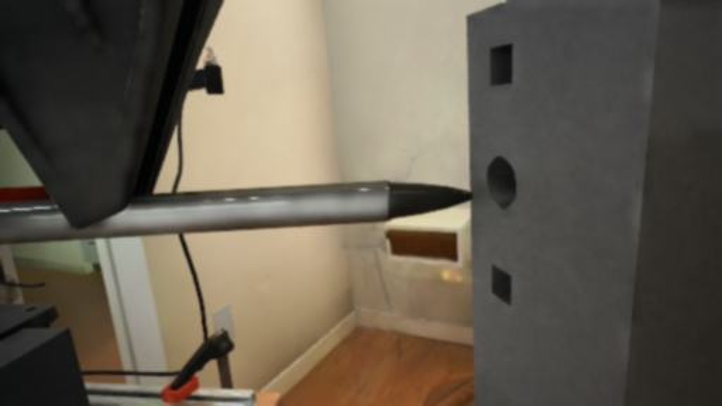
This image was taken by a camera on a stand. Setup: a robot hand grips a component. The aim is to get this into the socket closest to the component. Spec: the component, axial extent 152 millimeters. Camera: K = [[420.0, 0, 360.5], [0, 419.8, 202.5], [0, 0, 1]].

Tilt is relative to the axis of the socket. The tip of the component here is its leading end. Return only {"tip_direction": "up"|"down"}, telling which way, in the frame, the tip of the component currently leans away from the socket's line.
{"tip_direction": "down"}
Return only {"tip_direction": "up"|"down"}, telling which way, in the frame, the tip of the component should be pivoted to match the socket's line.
{"tip_direction": "up"}
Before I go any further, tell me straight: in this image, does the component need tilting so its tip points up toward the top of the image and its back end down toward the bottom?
Yes
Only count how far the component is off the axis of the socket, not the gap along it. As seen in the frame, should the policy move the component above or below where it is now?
Above
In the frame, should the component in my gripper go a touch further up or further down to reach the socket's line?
up
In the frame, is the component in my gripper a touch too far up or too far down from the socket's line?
down
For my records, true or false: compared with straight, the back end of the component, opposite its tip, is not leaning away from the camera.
False
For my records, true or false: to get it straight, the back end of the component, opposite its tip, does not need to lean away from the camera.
True
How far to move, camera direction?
1.5 mm away from the camera.
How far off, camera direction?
1.5 mm too close to the camera.
